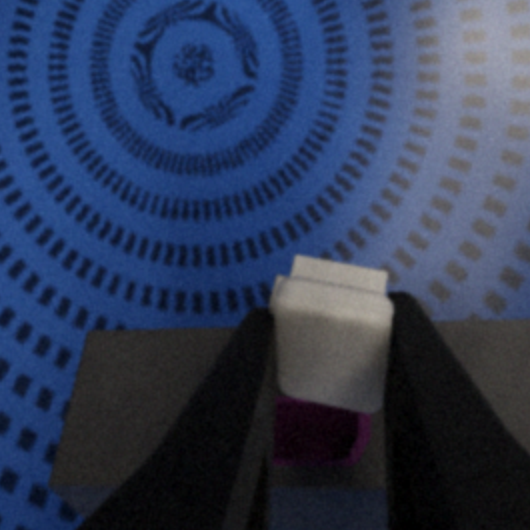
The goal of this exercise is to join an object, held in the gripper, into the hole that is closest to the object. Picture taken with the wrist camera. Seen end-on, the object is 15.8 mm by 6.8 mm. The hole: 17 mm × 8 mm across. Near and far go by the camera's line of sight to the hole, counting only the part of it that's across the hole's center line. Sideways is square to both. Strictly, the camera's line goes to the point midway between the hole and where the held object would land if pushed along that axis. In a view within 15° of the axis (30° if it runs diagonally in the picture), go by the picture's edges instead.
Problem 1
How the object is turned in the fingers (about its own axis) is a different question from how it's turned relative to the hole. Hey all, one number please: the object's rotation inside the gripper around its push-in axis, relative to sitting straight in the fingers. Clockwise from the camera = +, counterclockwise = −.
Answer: 10°
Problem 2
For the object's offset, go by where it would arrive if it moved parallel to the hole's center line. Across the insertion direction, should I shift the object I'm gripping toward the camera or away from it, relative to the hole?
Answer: I should shift it away from the camera.
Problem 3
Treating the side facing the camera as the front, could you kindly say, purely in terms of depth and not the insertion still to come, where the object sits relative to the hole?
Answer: In front of it
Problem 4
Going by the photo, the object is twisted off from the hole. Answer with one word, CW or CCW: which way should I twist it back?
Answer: CCW
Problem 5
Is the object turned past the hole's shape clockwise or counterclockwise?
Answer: clockwise
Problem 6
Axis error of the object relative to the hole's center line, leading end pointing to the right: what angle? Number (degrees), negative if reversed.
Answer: -11
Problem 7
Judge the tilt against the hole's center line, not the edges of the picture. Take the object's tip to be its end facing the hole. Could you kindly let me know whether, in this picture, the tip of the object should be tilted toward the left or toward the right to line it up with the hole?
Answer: The tip should be tilted toward the right.
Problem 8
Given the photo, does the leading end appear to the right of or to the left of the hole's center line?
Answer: Right
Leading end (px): [332, 382]
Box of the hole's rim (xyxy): [249, 401, 358, 459]
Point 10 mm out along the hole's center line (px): [289, 403]
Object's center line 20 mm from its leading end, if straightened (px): [302, 309]
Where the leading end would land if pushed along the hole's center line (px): [360, 447]
